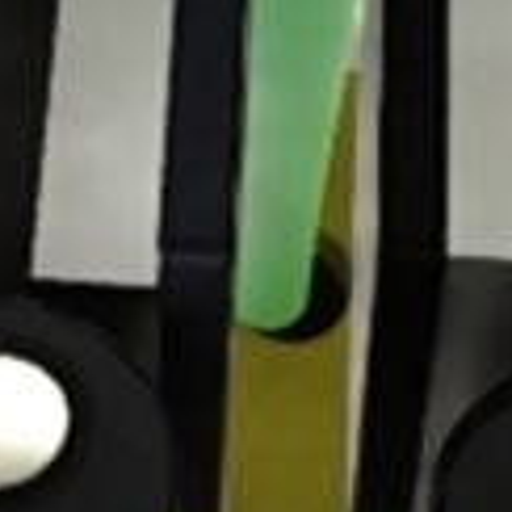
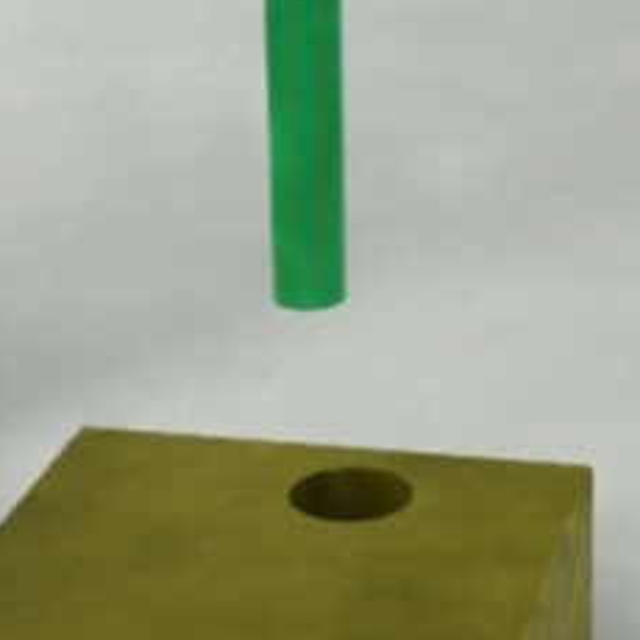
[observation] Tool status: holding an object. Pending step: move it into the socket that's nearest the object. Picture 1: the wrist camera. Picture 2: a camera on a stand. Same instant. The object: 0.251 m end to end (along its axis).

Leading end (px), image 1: x=266, y=290
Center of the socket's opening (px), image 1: x=289, y=280
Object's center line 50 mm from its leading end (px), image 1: x=278, y=200
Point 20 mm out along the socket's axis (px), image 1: x=293, y=250
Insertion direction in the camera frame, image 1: [0.07, 0.37, 0.93]
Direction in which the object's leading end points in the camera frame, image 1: [0.06, 0.37, 0.93]
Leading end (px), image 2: x=309, y=296
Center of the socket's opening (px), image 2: x=350, y=494
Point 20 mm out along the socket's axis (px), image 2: x=346, y=309
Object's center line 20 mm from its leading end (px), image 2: x=304, y=104
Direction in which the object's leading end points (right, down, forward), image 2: [0.03, 0.93, 0.37]
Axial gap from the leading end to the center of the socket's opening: 2.04 cm
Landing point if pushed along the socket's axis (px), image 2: x=314, y=482
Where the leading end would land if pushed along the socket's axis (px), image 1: x=264, y=318

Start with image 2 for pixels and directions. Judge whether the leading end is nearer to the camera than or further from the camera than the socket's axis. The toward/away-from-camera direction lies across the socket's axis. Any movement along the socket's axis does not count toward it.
Further

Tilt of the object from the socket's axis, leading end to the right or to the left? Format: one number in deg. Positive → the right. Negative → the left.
0.0

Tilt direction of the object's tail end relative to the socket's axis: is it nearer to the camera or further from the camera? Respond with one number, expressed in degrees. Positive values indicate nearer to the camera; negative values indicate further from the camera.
0.5

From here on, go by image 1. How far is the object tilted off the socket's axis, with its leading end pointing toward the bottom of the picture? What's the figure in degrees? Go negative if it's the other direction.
0.0
